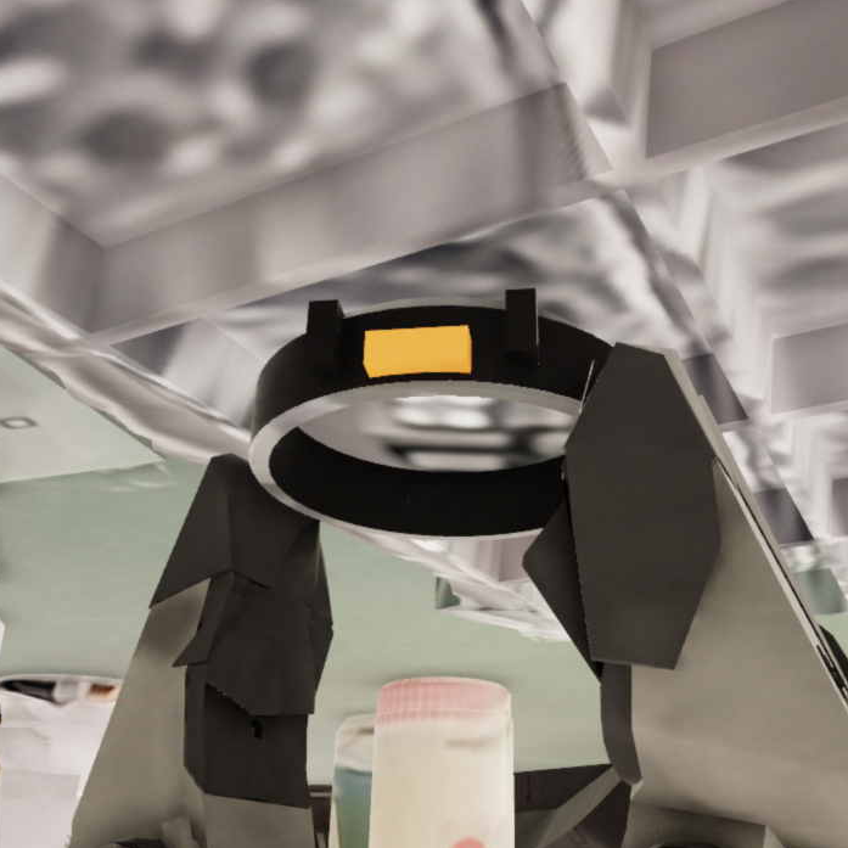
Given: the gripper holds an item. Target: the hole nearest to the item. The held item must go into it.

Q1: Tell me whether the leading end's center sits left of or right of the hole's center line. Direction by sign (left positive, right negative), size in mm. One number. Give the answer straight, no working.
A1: -0.2
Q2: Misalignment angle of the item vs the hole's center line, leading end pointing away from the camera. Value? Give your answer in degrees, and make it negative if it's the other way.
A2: 0
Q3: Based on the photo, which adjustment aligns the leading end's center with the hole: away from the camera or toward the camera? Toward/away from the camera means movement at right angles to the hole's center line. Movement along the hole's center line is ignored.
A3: away
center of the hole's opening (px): [450, 383]
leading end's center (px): [451, 388]
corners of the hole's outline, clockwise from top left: [108, 344], [624, 186], [749, 418], [353, 493]
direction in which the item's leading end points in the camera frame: [0.01, -0.91, 0.42]
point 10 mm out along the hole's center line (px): [448, 453]
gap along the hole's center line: 4.2 mm
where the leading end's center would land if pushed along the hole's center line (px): [452, 358]
